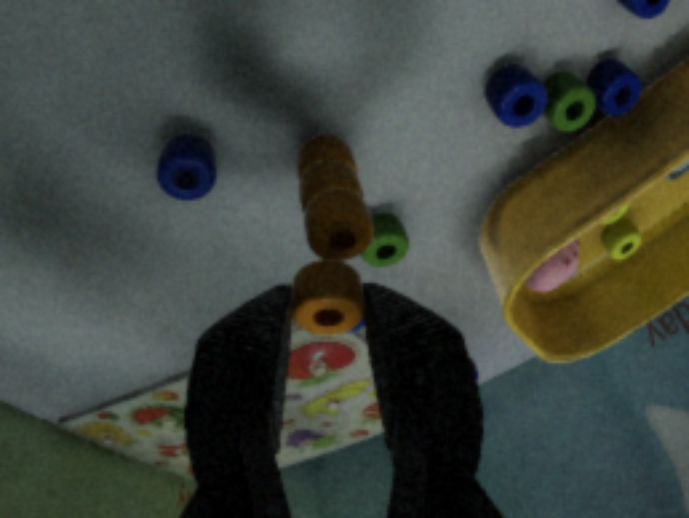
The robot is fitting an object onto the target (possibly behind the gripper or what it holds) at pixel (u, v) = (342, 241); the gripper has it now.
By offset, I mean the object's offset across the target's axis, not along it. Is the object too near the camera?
No

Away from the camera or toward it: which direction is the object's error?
Away from the camera.

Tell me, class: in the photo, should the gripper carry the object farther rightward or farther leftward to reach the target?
It should carry it farther rightward.

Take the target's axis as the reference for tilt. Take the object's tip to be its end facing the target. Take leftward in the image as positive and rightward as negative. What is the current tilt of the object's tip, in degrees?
-7°

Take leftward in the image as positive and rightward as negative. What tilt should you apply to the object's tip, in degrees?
7°

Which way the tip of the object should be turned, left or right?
It should be turned to the left.
